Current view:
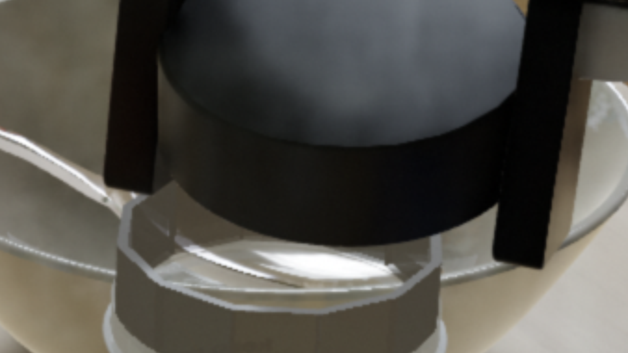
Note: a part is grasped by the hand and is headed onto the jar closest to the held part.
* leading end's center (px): [345, 134]
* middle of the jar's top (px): [280, 233]
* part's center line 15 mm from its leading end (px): [348, 42]
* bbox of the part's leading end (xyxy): [158, 32, 532, 248]
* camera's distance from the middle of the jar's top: 42.6 cm
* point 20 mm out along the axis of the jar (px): [288, 101]

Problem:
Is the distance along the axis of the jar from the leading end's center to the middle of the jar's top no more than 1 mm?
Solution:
no
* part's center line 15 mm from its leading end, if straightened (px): [352, 34]

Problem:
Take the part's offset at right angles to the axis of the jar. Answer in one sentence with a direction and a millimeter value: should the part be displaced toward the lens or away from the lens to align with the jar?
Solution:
It should be displaced 4.4 mm toward the lens.

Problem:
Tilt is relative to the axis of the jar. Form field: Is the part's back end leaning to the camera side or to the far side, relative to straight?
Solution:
The back end leans 9° to the camera side.

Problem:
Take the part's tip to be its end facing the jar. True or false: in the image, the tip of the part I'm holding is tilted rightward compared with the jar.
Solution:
True

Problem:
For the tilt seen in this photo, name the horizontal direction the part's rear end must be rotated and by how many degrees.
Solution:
Right, 2°
